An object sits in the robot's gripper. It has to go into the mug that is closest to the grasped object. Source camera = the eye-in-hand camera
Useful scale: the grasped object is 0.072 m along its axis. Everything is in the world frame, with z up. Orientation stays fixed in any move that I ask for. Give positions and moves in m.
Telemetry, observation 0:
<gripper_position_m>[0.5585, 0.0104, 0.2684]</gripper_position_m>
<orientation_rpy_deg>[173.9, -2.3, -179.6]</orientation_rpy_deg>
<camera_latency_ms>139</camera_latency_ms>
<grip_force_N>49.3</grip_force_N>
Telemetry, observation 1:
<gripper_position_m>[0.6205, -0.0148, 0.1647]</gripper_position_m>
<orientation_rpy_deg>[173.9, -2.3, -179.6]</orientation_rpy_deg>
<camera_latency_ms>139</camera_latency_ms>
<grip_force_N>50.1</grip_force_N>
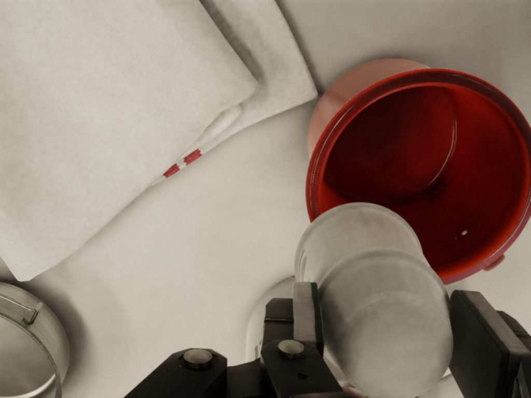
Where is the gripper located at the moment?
[0.6205, -0.0148, 0.1647]

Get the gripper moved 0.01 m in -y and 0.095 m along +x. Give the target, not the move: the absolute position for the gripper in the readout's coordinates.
[0.7155, -0.0248, 0.1647]

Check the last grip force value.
50.1 N

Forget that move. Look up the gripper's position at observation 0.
[0.5585, 0.0104, 0.2684]
